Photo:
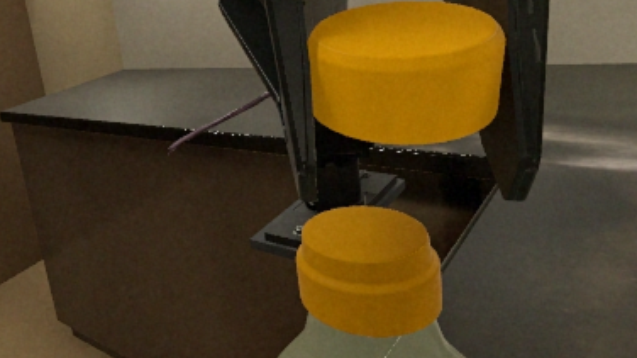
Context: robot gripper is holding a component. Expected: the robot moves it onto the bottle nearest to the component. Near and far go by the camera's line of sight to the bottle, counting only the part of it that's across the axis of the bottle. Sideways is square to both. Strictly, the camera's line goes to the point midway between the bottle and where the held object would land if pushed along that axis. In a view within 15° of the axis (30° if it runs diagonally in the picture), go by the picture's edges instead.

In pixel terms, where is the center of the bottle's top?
(362, 230)
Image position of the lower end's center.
(397, 102)
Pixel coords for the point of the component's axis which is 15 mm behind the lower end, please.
(399, 31)
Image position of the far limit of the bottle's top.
(361, 205)
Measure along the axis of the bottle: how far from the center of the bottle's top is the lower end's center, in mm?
33 mm
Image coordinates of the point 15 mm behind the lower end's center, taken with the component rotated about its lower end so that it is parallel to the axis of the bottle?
(392, 27)
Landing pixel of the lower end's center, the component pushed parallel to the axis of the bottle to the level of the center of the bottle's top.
(408, 253)
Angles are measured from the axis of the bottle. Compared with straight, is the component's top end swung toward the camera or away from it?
The top end is swung toward the camera.
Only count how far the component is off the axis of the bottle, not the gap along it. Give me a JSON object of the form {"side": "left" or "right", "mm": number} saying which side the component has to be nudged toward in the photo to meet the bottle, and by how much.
{"side": "left", "mm": 9}
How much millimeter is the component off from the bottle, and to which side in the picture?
9 mm to the right
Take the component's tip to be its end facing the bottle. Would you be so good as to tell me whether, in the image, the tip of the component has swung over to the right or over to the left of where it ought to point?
It has swung 4° over to the left.
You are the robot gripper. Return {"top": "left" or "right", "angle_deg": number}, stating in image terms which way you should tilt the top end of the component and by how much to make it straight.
{"top": "left", "angle_deg": 4}
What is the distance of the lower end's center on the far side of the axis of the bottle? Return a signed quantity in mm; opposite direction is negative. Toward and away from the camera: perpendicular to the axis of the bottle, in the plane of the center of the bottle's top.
-9
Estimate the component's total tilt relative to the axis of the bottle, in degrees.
12 degrees
